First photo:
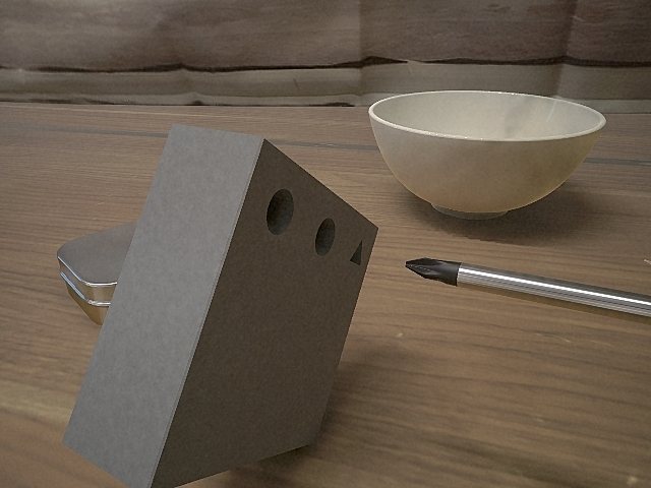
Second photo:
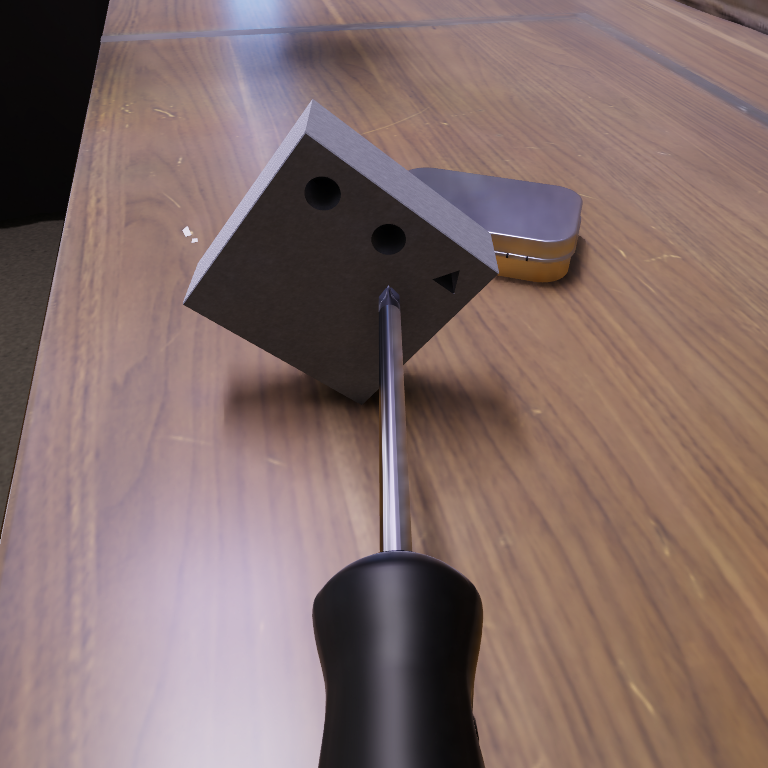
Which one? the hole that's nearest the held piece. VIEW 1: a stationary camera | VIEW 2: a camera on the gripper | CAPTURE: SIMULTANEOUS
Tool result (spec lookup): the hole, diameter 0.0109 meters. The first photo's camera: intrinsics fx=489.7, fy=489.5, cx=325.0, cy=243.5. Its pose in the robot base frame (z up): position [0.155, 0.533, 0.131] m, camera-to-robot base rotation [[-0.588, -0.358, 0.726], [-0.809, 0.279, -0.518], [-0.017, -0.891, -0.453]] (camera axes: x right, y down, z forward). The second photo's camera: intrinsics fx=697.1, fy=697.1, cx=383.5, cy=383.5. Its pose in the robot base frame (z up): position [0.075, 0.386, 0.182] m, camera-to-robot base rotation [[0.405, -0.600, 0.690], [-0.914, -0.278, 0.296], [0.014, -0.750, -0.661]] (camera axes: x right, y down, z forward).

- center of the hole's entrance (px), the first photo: (325, 237)
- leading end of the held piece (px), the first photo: (406, 264)
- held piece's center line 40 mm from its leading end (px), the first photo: (579, 297)
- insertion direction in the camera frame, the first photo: [-0.86, -0.22, 0.46]
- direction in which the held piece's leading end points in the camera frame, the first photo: [-0.86, -0.16, 0.48]
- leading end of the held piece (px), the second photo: (388, 288)
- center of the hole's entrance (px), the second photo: (388, 239)
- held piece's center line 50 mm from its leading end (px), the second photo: (391, 396)
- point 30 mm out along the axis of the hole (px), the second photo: (388, 293)
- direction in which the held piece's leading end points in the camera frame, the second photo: [-0.01, -0.61, 0.79]
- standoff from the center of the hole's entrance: 23.9 mm
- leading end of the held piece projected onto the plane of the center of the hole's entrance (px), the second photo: (388, 245)
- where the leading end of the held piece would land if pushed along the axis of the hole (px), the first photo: (325, 244)
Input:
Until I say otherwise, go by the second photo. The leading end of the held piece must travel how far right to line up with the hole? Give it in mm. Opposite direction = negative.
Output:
-0.1
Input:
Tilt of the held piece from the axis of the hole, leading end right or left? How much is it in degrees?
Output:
left, 1 degree
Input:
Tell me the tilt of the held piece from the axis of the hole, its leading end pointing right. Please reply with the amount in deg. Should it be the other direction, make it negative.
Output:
-1
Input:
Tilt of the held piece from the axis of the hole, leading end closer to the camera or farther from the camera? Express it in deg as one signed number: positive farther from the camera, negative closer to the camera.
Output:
+3
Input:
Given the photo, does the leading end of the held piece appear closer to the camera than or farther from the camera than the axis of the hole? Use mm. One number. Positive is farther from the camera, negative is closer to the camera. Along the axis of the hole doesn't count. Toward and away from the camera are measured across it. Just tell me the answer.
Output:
+2.3
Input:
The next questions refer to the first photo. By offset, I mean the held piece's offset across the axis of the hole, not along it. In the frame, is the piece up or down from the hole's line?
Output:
It's down from the line in the frame.
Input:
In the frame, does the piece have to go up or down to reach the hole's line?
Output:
It has to go up in the frame.
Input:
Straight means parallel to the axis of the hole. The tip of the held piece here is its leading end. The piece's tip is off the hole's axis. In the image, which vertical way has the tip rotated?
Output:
Down
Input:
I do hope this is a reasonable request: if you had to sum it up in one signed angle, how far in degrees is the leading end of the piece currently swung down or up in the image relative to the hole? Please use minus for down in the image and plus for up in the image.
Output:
-3°
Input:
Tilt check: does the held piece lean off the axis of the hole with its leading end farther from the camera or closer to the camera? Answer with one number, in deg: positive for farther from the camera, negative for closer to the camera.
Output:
+1
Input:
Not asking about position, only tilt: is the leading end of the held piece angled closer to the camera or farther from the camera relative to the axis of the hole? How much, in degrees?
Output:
farther, 1 degree
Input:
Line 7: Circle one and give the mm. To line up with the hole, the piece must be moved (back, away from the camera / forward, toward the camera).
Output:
Forward, toward the camera, 1.3 mm
